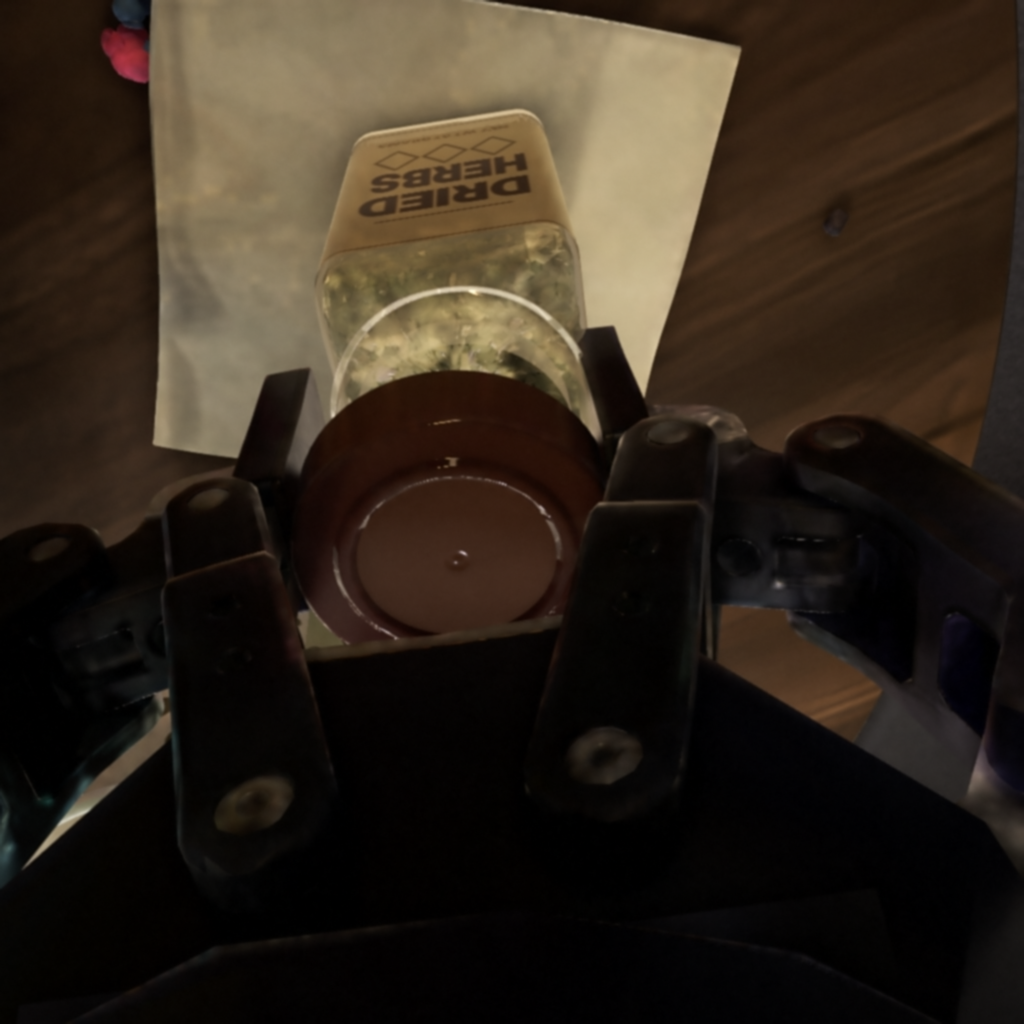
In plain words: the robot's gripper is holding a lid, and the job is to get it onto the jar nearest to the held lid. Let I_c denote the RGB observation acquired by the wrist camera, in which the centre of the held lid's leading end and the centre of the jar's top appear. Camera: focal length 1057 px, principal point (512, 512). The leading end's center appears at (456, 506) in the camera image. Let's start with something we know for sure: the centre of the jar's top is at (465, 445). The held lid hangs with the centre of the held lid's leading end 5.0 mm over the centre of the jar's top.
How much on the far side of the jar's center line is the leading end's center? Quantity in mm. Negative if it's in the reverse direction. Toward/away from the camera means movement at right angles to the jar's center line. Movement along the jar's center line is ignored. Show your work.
Leading end at (456, 506), jar at (465, 445)
Gap along the axis ≈ 5.0 mm
Pushed straight on, it lands at (455, 487)
Its miss has a component of 42.6 px away from the camera
Scale that way ≈ 5.85 px/mm
Offset = 42.6 / 5.85 = 7.3 mm
Final answer: 7.3
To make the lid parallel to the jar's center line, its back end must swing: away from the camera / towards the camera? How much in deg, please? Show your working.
Leading end at (456, 506)
10 mm back along its center line: (457, 549)
If it were straight, that would be at (456, 547)
The difference has a component of 2.4 px away from the camera
At about 5.95 px/mm, that's 2.4 / 5.95 = 0.4 mm
Its back end leans asin(0.4 / 10) = 2° that way, so its leading end points towards the camera
Final answer: Towards, 2°
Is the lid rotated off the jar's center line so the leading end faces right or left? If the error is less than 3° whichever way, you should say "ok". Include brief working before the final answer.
Leading end at (456, 506)
10 mm back along its center line: (457, 549)
If it were straight, that would be at (456, 547)
The difference has a component of 0.8 px right
At about 7.36 px/mm, that's 0.8 / 7.36 = 0.1 mm
Its back end leans asin(0.1 / 10) = 1° that way, so its leading end points left
Final answer: ok
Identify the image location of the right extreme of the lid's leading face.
(611, 502)
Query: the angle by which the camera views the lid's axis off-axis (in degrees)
36°
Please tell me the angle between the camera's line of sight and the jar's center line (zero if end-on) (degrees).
30°
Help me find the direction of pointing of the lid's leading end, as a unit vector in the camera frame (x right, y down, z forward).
[-0.06, -0.59, 0.80]
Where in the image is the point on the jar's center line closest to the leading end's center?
(465, 463)
